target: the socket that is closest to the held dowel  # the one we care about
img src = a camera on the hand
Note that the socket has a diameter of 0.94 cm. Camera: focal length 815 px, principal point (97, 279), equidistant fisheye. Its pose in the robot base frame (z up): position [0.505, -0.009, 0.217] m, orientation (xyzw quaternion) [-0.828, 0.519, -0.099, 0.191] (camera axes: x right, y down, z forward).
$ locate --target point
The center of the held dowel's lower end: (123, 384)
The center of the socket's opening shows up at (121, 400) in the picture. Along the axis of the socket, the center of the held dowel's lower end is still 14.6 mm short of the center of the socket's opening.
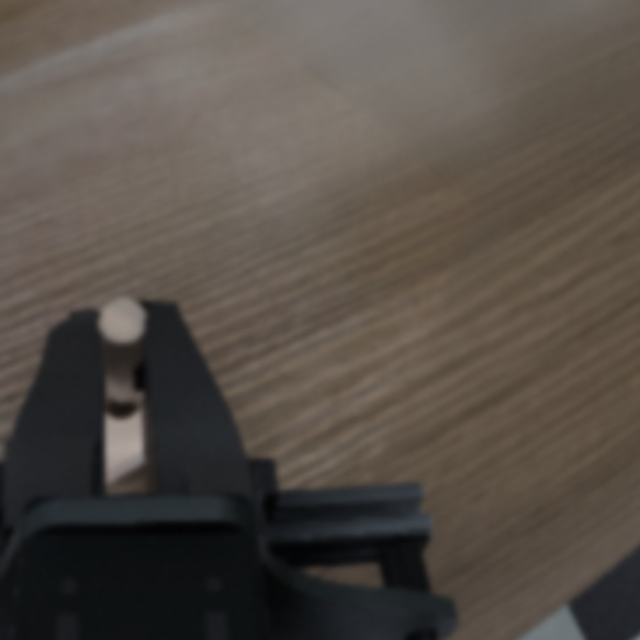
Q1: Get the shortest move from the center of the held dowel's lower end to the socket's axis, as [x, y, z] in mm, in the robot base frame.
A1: [0.0, 0.5, 0.0]

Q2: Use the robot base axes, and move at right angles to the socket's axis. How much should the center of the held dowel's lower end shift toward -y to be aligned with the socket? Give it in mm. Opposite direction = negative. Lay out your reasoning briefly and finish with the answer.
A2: Move to the right ≈ -0.4 mm, along [0.45, -0.89, 0.00]
Move away from the viewer ≈ 0.2 mm, along [0.89, 0.45, 0.00]
y: -0.4 × -0.89 + 0.2 × 0.45 = 0.4 mm
Answer: -0.4

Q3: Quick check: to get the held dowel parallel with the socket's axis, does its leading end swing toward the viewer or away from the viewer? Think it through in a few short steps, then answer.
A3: If it were straight, the held dowel would be seen about 17° from end-on
It's seen about 14° from end-on
Its top leans 17 - 14 = 3° toward the viewer, so its leading end points away from the viewer
Answer: toward

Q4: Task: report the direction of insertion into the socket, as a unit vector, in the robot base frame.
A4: [0.00, 0.00, -1.00]
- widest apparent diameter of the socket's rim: 39 px
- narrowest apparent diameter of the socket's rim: 37 px
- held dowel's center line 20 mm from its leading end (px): (122, 361)
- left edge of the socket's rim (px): (102, 400)
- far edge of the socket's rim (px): (121, 381)
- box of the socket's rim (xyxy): [102, 381, 141, 418]
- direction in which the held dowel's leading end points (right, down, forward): [0.04, 0.36, 0.93]
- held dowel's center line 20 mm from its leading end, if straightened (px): (122, 356)
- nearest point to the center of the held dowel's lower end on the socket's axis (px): (121, 383)
